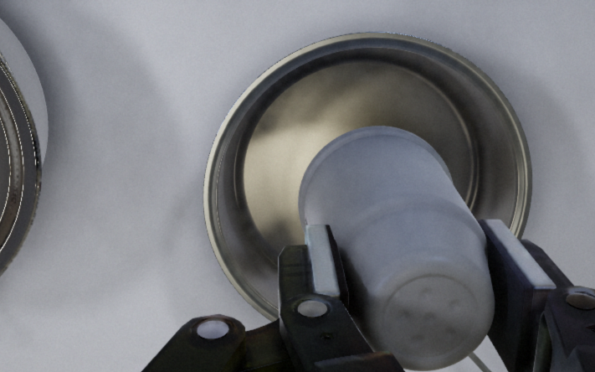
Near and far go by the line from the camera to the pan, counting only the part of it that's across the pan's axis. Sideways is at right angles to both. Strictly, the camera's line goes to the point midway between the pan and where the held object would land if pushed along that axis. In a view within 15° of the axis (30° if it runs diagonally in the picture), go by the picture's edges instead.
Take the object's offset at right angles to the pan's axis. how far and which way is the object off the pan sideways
2 mm right
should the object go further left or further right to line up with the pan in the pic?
further left
